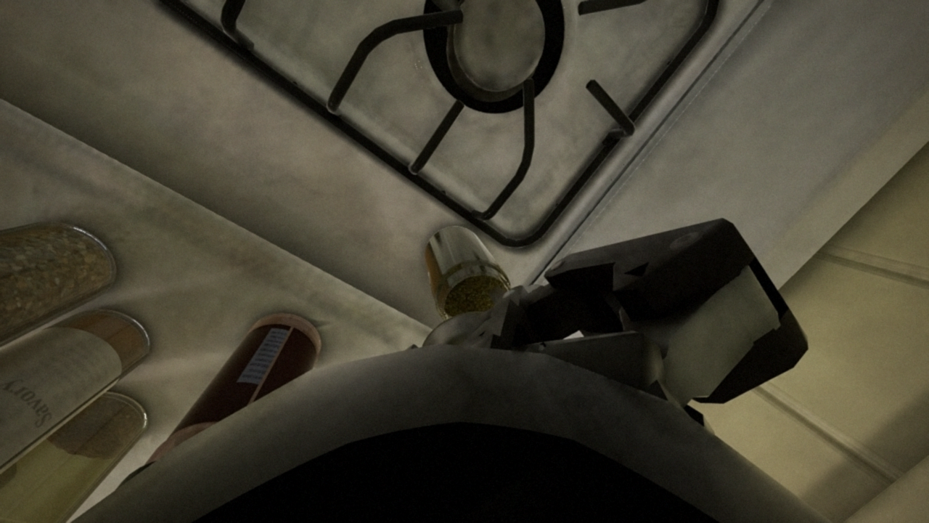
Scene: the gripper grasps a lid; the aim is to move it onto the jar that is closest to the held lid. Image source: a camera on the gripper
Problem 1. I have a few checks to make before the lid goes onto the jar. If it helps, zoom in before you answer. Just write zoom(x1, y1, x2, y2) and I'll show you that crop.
zoom(340, 220, 560, 440)
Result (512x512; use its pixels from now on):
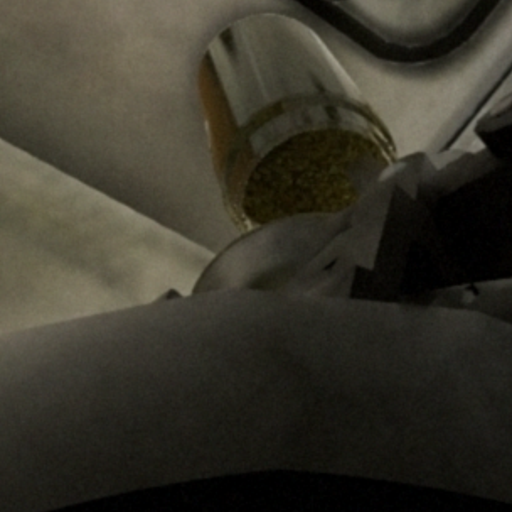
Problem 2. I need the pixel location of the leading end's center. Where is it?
(304, 313)
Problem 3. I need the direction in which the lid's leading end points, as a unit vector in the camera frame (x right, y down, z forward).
[-0.18, -0.37, 0.91]
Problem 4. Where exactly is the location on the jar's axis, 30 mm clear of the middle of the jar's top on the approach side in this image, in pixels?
(355, 278)
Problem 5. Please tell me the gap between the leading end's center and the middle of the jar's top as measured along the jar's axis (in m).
0.0308
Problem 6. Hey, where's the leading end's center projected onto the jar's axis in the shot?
(357, 280)
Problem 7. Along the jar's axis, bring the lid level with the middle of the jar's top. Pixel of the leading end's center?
(278, 229)
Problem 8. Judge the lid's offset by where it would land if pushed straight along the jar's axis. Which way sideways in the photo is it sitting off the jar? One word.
left
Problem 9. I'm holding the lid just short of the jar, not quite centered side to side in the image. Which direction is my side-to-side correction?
Rightward.
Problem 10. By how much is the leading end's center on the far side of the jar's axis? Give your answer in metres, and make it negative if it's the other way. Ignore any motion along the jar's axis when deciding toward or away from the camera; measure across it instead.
0.0028
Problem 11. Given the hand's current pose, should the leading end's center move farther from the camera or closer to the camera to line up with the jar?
Closer
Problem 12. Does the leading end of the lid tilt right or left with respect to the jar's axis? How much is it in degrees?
0 deg
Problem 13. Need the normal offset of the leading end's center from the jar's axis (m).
0.0121
